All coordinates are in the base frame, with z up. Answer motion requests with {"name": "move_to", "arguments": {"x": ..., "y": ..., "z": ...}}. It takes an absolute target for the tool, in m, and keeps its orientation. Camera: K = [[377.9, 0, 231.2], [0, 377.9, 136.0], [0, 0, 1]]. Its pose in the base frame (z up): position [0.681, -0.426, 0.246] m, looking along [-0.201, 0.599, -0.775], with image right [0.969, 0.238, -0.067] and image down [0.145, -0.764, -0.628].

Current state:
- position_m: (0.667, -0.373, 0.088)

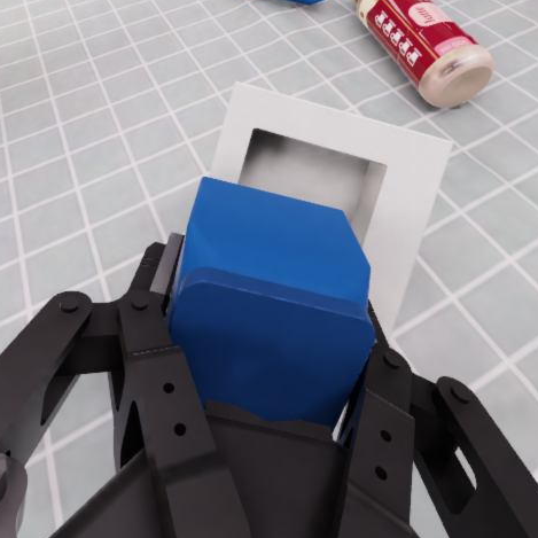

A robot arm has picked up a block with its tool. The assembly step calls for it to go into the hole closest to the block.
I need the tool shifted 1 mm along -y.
{"name": "move_to", "arguments": {"x": 0.667, "y": -0.374, "z": 0.088}}

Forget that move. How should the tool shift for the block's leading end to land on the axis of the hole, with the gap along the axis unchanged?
{"name": "move_to", "arguments": {"x": 0.686, "y": -0.356, "z": 0.098}}
